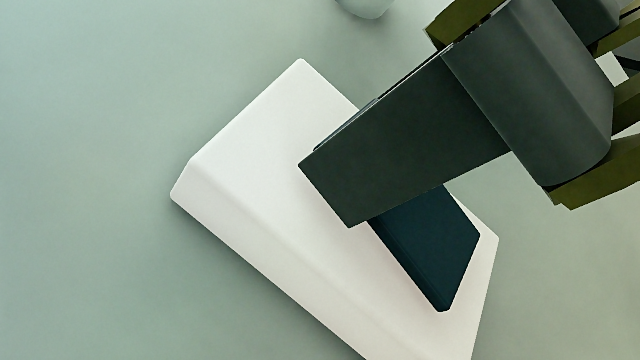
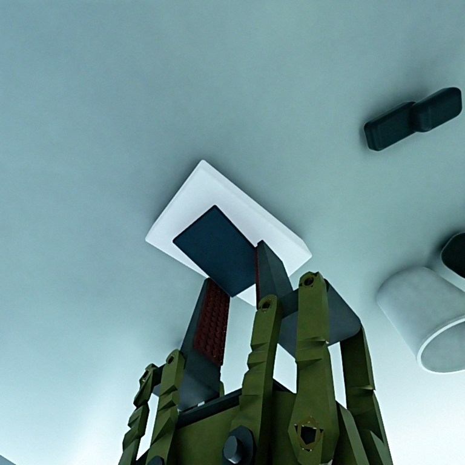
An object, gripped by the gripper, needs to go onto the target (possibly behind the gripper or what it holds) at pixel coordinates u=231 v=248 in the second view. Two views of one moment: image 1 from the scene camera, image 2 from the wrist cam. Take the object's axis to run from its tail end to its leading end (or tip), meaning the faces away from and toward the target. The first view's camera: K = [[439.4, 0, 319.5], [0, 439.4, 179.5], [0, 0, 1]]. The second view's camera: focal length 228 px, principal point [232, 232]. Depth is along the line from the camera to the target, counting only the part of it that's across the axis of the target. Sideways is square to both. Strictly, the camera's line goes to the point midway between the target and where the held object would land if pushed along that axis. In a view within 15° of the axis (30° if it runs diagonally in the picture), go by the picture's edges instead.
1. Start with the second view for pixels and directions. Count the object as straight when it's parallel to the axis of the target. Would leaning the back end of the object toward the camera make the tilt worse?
Yes
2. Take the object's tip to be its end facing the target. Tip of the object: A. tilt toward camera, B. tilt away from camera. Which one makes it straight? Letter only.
A
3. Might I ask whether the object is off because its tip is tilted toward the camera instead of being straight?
No
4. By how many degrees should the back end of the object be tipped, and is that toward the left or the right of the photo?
7°, toward the right.
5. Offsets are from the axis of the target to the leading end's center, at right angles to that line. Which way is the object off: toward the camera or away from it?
Toward the camera, 1 mm.
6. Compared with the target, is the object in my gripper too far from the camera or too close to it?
It's too close to the camera.
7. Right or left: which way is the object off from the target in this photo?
It's off to the left.
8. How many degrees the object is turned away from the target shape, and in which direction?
9° clockwise
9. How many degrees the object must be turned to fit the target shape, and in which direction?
9° counterclockwise
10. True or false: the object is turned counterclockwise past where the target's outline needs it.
False
